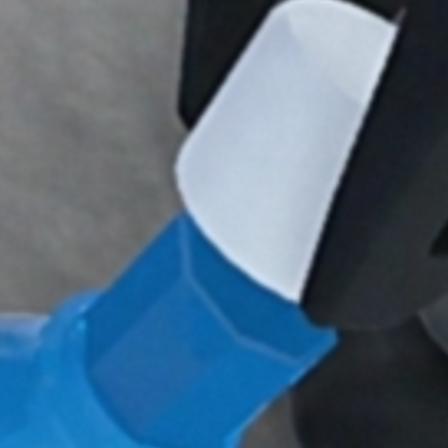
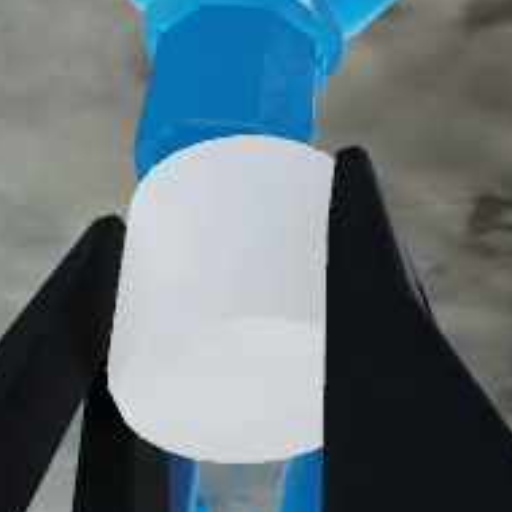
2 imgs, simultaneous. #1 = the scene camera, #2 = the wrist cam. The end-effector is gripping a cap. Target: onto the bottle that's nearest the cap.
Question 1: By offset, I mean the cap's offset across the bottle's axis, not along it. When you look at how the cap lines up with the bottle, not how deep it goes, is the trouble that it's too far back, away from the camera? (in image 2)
No

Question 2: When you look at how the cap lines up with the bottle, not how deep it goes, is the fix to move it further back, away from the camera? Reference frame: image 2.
Yes

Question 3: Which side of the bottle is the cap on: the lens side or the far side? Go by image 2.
the lens side

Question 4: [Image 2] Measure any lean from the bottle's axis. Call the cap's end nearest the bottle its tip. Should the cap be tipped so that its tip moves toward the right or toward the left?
Its tip should move toward the right.

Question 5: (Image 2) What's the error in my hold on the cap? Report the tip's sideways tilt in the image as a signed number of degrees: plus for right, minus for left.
-5°

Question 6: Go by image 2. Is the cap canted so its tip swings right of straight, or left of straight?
Left

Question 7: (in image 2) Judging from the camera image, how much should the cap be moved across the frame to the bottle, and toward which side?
4 mm toward the left

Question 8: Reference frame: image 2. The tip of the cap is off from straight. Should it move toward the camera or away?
toward

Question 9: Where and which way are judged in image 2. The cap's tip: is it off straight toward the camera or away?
Away, by 7°.

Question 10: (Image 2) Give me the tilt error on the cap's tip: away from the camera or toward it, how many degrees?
Away from the camera, 7°
